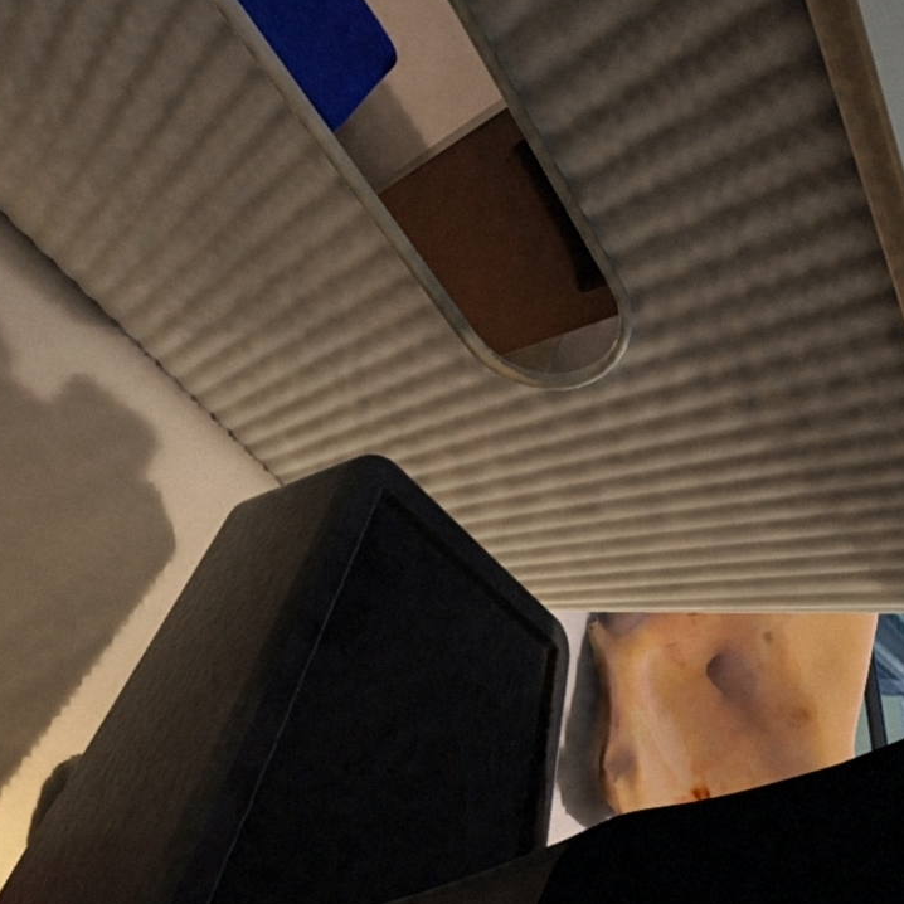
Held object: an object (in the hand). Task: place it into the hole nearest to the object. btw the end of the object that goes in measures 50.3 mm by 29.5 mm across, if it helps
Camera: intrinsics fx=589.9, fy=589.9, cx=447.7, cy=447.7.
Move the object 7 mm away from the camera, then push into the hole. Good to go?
No. Swing the object's back end 7° left, pivoting on its leading end. Roll it 2° clockwise, as seen from its back end. Then make that move, and slide it straight in.
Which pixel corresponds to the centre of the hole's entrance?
(588, 205)
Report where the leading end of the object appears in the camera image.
(416, 561)
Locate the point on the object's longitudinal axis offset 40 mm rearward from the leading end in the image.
(316, 863)
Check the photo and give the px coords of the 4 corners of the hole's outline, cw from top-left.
(501, 152), (600, 91), (674, 257), (579, 295)
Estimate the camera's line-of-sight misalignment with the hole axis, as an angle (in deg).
25°
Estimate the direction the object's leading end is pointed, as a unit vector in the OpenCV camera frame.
[0.25, -0.73, 0.64]
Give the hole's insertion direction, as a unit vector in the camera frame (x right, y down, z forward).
[0.36, -0.68, 0.64]
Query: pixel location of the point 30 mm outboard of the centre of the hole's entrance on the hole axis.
(567, 248)
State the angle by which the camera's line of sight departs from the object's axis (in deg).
62°
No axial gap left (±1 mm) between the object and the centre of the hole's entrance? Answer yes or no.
No
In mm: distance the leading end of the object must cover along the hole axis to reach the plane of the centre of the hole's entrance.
146 mm
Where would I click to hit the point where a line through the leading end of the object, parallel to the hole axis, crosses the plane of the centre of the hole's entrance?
(600, 187)
